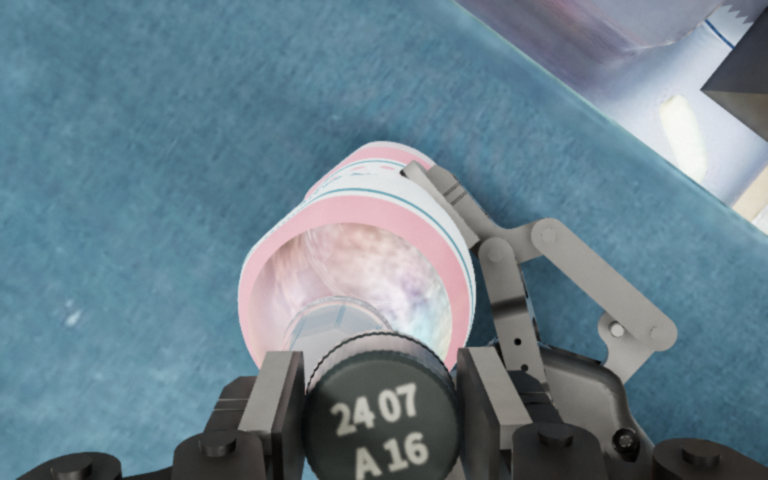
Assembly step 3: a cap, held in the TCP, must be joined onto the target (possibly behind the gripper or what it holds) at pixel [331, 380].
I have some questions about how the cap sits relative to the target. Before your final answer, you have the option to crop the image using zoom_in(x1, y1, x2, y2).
zoom_in(180, 80, 580, 480)
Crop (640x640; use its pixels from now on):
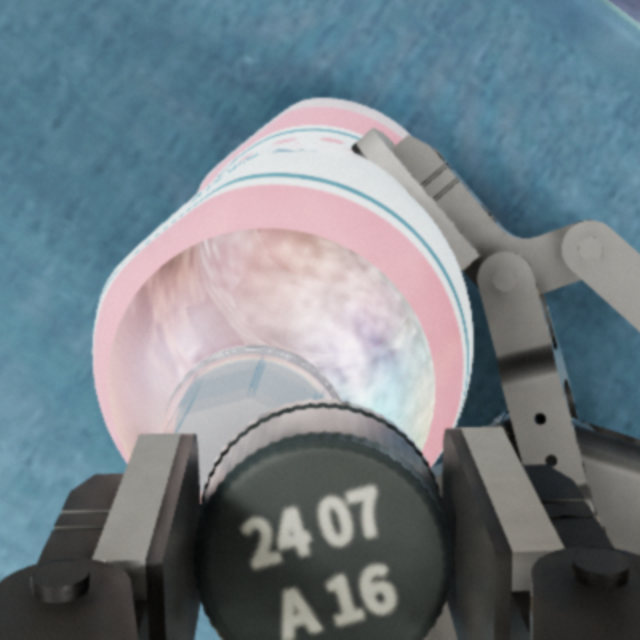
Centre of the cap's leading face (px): (321, 517)
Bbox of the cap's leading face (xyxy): [200, 398, 441, 634]
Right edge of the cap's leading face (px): (438, 541)
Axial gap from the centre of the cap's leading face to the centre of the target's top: 0.5 cm
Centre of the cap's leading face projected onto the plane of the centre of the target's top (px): (322, 502)
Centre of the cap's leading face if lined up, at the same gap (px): (238, 494)
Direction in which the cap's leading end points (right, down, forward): [-0.02, -0.08, 1.00]
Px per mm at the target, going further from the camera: 7.1
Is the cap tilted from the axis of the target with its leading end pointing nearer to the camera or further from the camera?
Further
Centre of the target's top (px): (242, 480)
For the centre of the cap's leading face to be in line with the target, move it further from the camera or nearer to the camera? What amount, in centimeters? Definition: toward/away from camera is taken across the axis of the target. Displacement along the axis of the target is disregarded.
Nearer, 0.1 cm
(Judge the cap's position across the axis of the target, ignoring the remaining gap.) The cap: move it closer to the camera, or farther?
Closer
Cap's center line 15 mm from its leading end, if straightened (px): (314, 570)
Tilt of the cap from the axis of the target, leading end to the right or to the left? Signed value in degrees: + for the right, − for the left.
-3
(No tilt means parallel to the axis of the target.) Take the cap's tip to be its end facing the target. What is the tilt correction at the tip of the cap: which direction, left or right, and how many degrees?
Right, 3°
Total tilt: 9°
